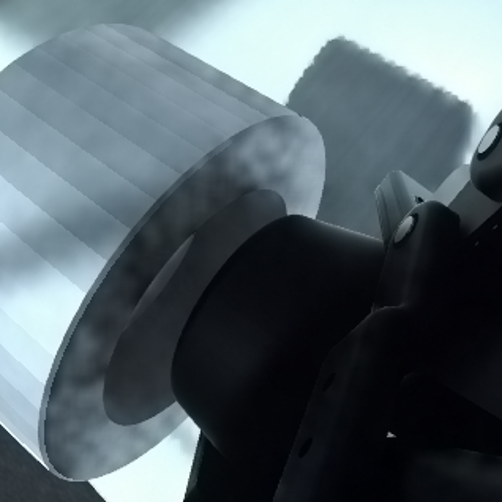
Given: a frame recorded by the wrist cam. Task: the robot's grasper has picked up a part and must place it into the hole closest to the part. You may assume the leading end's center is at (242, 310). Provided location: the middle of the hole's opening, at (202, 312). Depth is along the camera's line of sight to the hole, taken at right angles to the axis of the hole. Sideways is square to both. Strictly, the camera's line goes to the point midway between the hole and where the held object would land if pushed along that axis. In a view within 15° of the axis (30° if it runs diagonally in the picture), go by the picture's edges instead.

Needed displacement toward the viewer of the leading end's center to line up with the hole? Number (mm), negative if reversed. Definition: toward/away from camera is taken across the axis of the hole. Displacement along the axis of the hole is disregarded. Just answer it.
6.3
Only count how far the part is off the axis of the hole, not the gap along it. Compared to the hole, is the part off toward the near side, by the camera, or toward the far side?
Toward the far side, 6.3 mm.
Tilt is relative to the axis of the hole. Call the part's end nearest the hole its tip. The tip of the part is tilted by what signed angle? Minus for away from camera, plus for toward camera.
-3°
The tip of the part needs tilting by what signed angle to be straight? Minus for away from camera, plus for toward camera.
+3°
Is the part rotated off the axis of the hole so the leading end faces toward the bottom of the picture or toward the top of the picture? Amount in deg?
Down, 1 degree
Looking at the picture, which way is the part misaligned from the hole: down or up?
Up
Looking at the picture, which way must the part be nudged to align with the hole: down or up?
Down
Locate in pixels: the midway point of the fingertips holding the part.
(331, 312)
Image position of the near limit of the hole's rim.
(152, 280)
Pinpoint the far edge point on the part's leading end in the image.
(269, 331)
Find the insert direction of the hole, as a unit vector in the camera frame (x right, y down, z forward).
[-0.81, -0.49, 0.32]
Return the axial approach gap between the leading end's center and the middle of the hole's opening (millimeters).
4.7 mm
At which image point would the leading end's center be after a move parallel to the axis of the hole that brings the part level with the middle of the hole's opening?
(225, 298)
